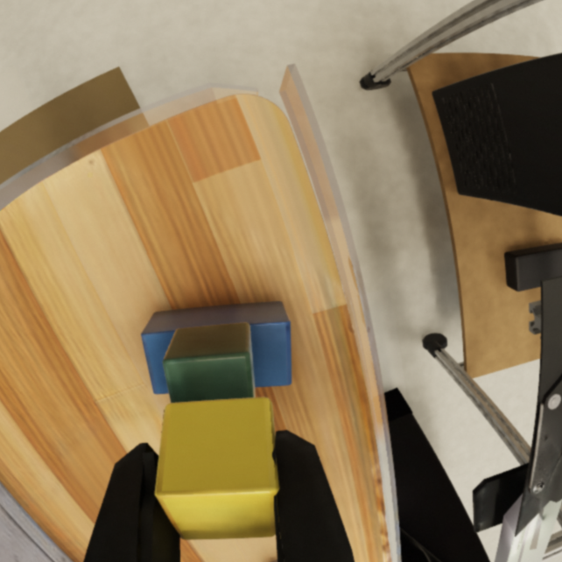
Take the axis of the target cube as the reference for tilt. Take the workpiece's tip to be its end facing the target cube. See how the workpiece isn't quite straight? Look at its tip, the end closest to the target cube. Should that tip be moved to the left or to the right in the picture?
Right

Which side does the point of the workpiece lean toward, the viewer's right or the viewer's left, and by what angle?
The viewer's left, 4°

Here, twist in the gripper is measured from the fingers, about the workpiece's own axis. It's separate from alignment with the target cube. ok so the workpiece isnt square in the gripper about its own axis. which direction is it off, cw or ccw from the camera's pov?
cw

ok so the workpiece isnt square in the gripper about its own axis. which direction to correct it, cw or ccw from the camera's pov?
ccw

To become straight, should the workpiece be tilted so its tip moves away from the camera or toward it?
It should be tilted so its tip moves away from the camera.

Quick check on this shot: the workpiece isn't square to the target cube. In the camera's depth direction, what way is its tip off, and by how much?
Toward the camera, 18°

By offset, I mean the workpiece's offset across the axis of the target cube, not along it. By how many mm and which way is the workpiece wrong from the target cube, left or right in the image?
5.0 mm right

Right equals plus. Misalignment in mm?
5.0 mm
